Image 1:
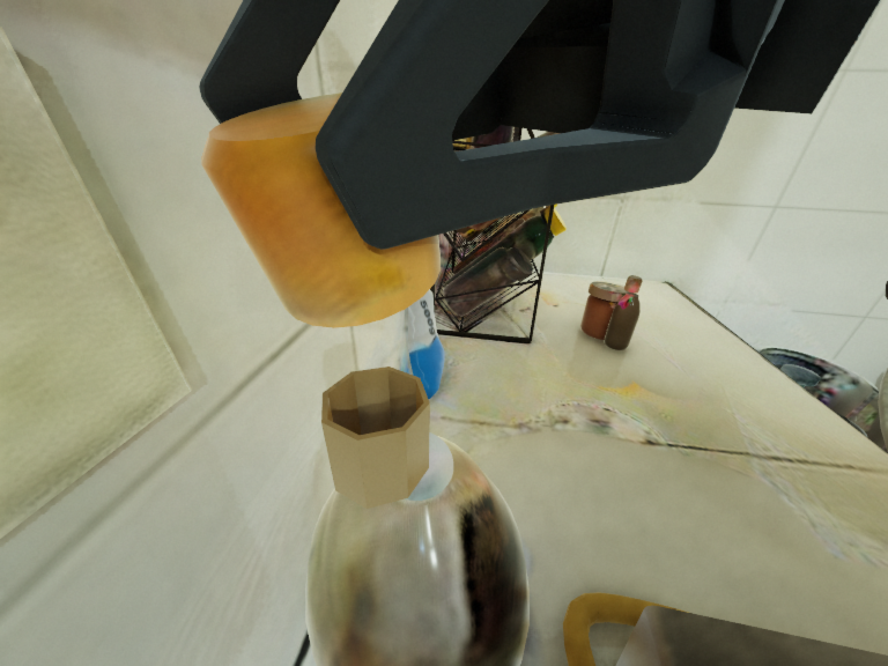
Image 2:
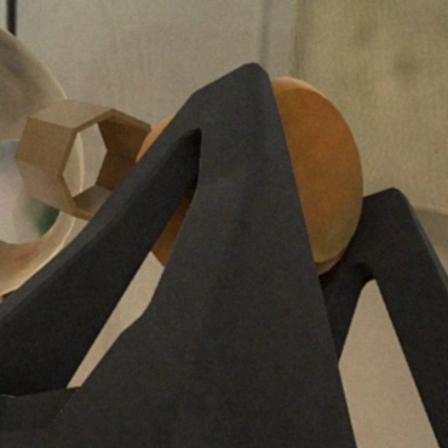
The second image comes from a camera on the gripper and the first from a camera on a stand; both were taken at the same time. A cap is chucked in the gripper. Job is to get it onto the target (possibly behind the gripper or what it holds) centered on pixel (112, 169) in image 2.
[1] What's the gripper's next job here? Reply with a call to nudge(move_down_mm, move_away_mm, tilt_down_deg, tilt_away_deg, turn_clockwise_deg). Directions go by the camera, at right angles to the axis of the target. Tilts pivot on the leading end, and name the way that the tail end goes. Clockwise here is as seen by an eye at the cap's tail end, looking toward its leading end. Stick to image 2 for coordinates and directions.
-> nudge(0.2, -0.3, 17, -1, 0)
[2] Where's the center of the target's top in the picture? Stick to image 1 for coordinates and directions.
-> (375, 398)
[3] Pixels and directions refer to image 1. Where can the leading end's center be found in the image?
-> (362, 271)
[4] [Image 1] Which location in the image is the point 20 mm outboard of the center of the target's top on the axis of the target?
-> (369, 331)
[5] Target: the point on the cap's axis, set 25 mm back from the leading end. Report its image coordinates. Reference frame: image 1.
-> (317, 137)
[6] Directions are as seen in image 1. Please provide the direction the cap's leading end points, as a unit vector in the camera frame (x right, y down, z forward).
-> [0.11, 0.71, 0.70]
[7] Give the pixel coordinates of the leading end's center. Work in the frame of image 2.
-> (200, 196)
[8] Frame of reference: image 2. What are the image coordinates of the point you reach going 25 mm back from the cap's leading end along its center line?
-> (299, 182)
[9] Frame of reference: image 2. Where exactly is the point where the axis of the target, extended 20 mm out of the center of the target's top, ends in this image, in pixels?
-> (159, 184)
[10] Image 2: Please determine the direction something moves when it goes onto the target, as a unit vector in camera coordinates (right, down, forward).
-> [-0.55, -0.21, 0.81]
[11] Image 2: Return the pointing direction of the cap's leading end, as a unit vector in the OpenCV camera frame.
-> [-0.63, 0.08, 0.78]
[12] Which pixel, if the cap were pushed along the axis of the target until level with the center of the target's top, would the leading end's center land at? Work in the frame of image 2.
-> (113, 168)
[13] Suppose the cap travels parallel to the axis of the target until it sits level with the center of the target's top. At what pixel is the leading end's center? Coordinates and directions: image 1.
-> (374, 398)
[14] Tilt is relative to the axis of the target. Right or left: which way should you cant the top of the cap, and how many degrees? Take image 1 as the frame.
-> Right, 11 degrees
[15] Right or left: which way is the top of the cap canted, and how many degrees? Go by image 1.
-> Left, 11 degrees
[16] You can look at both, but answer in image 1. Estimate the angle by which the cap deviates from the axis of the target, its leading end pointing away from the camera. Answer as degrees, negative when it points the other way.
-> 13
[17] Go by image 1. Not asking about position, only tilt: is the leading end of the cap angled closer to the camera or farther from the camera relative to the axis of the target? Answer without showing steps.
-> Farther
